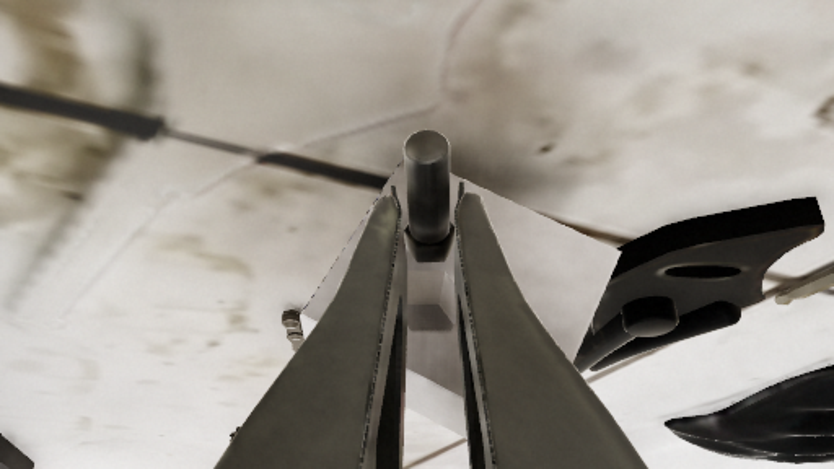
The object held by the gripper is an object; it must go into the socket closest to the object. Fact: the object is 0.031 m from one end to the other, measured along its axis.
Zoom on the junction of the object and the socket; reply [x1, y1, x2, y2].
[270, 90, 570, 390]
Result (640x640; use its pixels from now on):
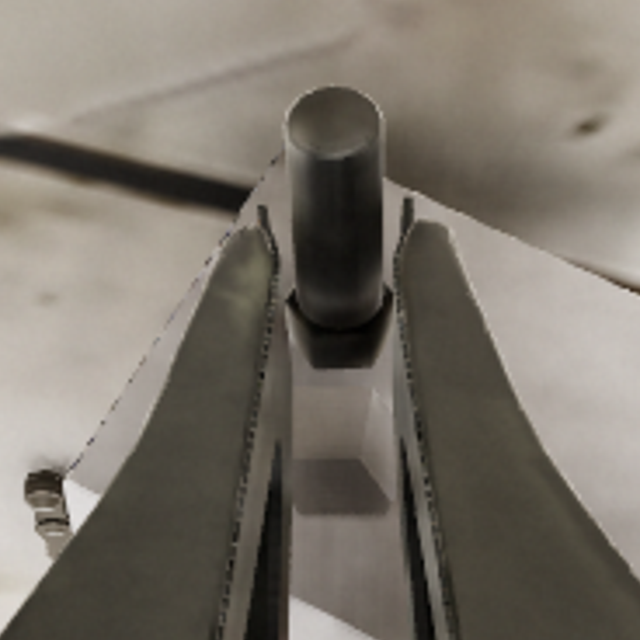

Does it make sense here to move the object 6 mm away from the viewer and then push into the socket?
No. That move goes the wrong way. Swing the object's rear end 6° to the right and 6° toward the viewer, pivoting on its leading end. Move the object 6 mm toward the viewer. Then guide it straight in.
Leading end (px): [341, 333]
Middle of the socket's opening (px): [337, 450]
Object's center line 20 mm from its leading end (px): [336, 205]
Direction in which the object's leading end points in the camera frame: [0.04, 0.59, 0.81]
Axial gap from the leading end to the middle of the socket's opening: 15 mm
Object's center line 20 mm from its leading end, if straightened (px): [356, 226]
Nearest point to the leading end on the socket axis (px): [347, 388]
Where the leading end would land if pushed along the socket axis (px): [332, 398]
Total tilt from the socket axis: 9°
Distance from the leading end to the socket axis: 6 mm
